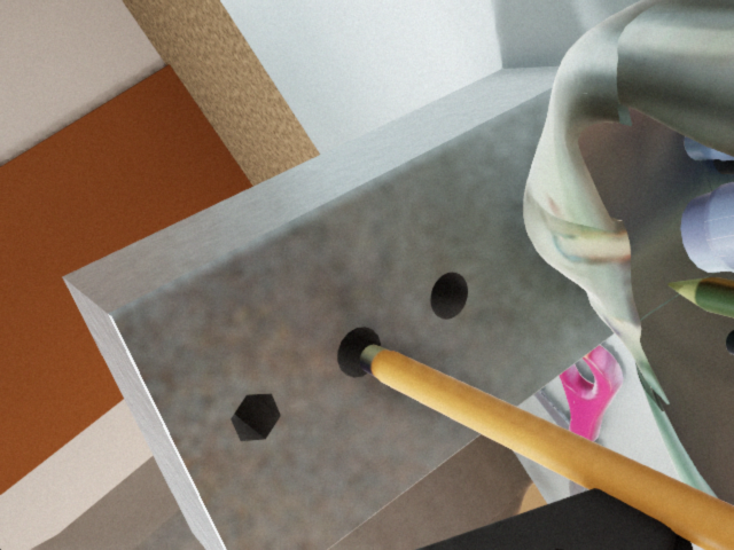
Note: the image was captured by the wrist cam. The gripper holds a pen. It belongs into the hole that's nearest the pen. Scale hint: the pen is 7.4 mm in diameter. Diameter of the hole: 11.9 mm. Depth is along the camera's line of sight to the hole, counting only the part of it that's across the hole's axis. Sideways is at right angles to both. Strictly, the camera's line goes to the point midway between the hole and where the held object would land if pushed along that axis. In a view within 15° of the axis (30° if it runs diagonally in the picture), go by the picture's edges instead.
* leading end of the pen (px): (368, 356)
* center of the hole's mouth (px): (359, 352)
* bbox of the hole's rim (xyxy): [337, 326, 380, 377]
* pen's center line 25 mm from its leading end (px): (440, 391)
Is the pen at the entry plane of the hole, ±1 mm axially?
yes
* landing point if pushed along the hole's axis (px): (366, 356)
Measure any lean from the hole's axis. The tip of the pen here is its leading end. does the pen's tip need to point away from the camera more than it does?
yes
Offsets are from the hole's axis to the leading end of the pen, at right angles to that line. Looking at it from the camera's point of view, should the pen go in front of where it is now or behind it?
front
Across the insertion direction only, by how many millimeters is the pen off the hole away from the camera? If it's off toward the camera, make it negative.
+2.3 mm
